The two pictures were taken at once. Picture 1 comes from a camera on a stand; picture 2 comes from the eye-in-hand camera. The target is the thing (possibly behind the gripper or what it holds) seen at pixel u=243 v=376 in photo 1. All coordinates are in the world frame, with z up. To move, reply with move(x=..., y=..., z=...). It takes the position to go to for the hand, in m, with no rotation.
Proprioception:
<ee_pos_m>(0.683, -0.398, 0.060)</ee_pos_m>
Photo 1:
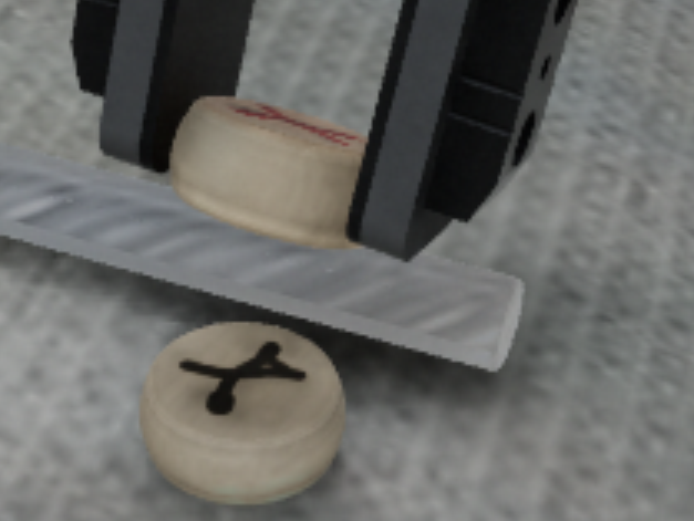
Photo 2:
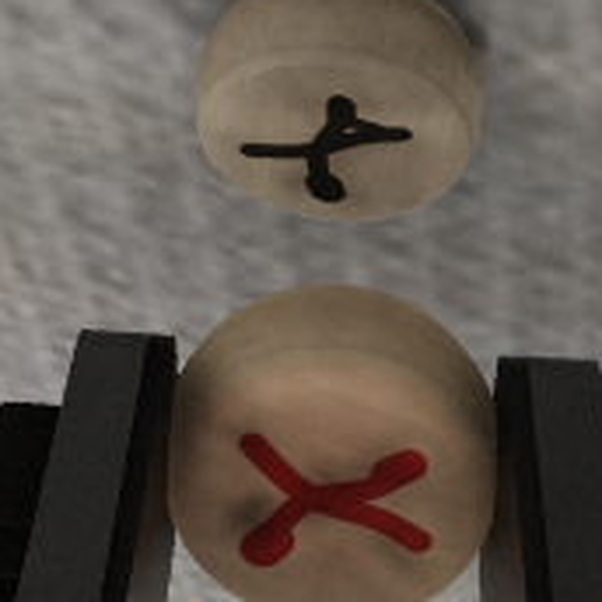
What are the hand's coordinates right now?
(0.683, -0.398, 0.060)

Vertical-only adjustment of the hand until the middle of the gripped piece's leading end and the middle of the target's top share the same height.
move(x=0.683, y=-0.398, z=0.036)
